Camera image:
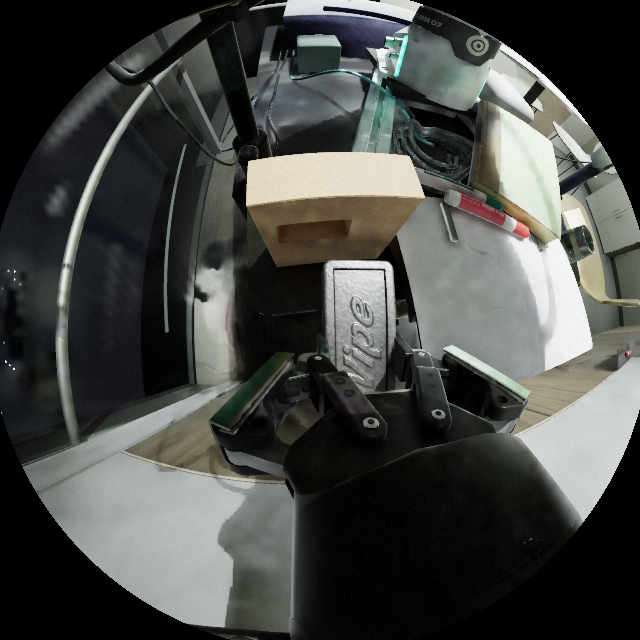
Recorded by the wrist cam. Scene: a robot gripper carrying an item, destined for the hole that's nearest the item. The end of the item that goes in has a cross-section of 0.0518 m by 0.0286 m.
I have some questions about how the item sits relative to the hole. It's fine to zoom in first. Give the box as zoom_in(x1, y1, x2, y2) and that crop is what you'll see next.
zoom_in(220, 170, 450, 400)
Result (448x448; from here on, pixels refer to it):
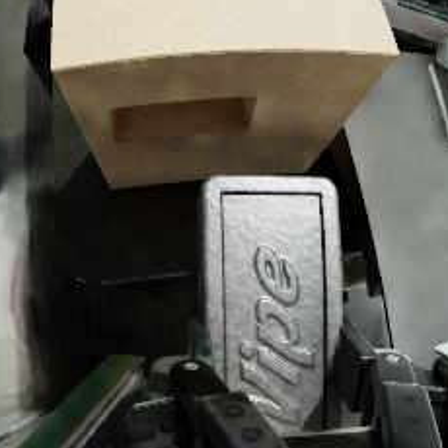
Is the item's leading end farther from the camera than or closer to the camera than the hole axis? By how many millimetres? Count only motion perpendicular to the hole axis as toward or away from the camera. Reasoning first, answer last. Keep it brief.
Leading end at x=263, y=182, hole at x=181, y=120
Gap along the axis ≈ 21.3 mm
Pushed straight in, it lands at x=255, y=132
Its miss has a component of 22.2 px farther from the camera
Scale that way ≈ 1.08 px/mm
Offset = 22.2 / 1.08 = 20.6 mm
=> farther, 20.6 mm
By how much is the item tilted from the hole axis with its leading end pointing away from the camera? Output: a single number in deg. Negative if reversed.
-1
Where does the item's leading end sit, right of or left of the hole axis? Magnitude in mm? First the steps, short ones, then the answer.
Leading end at x=263, y=182, hole at x=181, y=120
Gap along the axis ≈ 21.3 mm
Pushed straight in, it lands at x=255, y=132
Its miss has a component of 71.4 px right
Scale that way ≈ 2.63 px/mm
Offset = 71.4 / 2.63 = 27.1 mm
=> right, 27.1 mm
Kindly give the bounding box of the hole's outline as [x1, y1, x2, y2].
[103, 96, 259, 143]
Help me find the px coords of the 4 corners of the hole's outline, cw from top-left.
x=103, y=109, x=259, y=96, x=247, y=131, x=115, y=143
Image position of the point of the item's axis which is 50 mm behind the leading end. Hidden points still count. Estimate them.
x=268, y=311
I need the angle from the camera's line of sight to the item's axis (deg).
74°
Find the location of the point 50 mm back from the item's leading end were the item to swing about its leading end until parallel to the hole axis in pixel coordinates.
x=280, y=310
